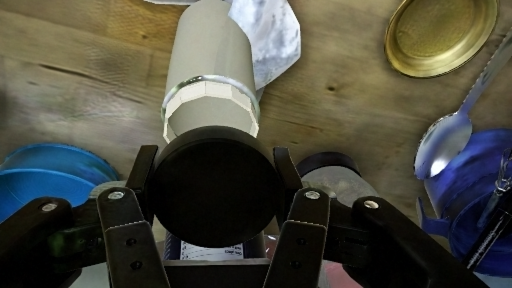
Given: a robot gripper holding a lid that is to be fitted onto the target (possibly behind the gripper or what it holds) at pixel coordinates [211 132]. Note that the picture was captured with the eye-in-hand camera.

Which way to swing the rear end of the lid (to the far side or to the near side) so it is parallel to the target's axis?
Far side
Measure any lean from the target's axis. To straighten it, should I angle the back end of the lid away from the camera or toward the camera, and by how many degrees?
Away from the camera, 17 degrees
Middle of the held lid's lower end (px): [216, 180]
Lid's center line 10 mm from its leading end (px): [216, 193]
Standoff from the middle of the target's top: 30.5 mm
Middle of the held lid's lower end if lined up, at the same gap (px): [211, 180]
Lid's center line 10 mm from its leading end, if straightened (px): [216, 199]
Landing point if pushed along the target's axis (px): [215, 132]
